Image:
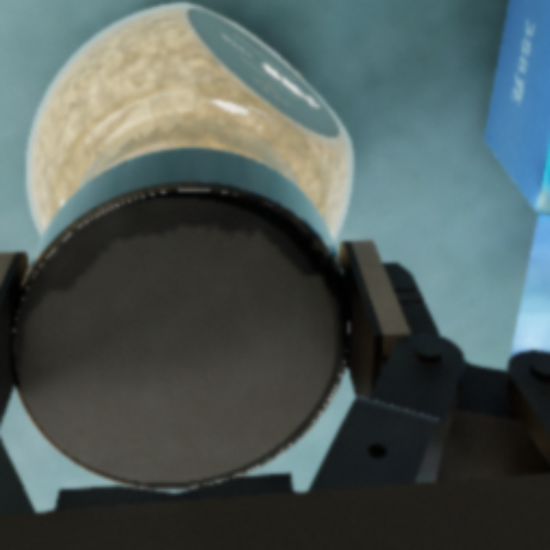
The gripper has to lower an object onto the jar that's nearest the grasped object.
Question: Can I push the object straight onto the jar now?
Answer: No. Shift the object 6 mm away from the viewer. Then push it straight on.
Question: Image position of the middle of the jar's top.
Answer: [187, 255]
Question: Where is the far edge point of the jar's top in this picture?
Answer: [180, 367]
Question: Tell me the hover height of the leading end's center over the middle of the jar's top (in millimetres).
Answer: 25
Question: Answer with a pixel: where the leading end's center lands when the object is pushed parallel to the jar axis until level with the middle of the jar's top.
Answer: [191, 233]
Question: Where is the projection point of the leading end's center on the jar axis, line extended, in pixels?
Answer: [183, 316]
